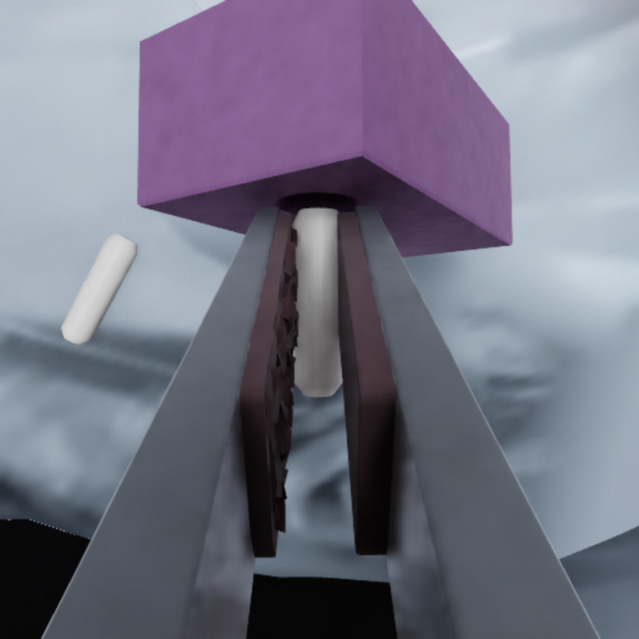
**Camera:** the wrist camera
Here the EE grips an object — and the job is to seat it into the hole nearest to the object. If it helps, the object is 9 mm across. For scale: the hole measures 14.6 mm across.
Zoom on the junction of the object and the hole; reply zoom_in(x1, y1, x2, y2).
zoom_in(230, 190, 460, 420)
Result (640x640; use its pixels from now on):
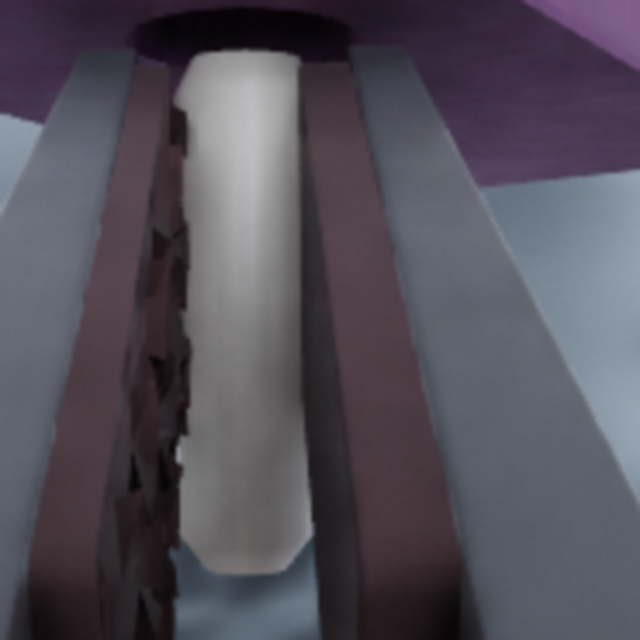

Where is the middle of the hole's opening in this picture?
[242, 41]

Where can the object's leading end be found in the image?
[246, 50]

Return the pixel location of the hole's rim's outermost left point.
[124, 42]

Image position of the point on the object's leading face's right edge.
[308, 50]

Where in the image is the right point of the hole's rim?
[361, 41]

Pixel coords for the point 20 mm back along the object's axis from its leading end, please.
[245, 368]

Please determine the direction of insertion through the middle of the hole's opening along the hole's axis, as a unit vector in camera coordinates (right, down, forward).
[-0.01, -1.00, 0.06]

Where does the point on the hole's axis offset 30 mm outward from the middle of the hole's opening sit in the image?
[245, 521]

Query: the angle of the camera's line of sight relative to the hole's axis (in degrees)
74.7

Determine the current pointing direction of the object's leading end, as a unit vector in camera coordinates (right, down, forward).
[0.00, -1.00, -0.05]

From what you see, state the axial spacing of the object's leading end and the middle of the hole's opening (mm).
0.6

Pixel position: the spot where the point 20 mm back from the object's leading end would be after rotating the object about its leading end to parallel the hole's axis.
[247, 368]

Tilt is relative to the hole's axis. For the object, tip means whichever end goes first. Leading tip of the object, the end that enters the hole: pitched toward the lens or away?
Toward the lens

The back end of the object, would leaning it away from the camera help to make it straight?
No

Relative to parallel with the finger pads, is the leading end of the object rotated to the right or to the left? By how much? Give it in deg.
0.9 degrees right
